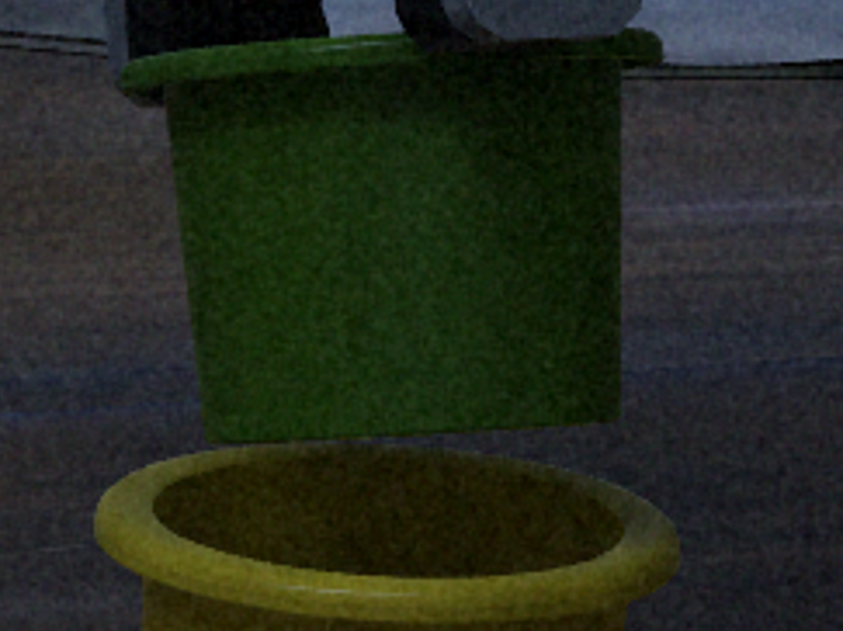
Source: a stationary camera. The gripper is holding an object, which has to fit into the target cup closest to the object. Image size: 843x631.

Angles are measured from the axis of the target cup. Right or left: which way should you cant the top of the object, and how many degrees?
Right, 6 degrees

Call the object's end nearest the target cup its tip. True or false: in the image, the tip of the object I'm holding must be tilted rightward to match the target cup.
False

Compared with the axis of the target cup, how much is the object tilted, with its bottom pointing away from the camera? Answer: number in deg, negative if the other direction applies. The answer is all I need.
-13

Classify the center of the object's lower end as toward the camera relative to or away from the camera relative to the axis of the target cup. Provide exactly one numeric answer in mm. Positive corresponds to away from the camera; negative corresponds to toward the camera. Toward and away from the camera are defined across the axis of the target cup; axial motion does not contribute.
0.2
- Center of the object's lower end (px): (412, 433)
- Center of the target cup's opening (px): (388, 511)
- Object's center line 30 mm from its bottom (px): (394, 114)
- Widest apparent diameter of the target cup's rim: 474 px
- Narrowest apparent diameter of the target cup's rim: 122 px
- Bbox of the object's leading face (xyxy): [204, 420, 620, 445]
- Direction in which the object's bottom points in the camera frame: [0.06, 1.00, -0.03]
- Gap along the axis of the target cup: 7.7 mm
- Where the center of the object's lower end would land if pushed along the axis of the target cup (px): (408, 512)
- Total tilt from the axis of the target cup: 15 degrees
